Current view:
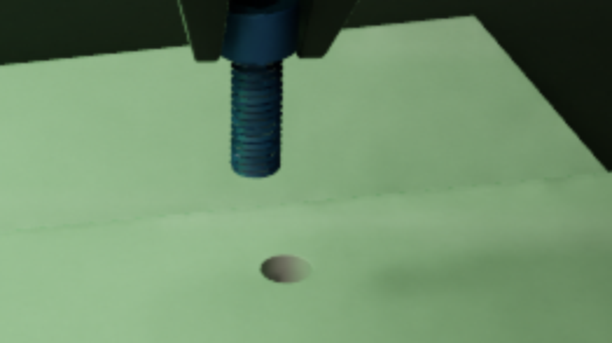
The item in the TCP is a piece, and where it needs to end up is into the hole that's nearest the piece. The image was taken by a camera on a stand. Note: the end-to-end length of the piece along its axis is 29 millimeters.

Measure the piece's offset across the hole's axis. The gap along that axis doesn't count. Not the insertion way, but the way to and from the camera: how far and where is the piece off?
4 mm too close to the camera
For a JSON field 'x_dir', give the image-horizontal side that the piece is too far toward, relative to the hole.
left
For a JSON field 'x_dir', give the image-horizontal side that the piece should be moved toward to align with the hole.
right
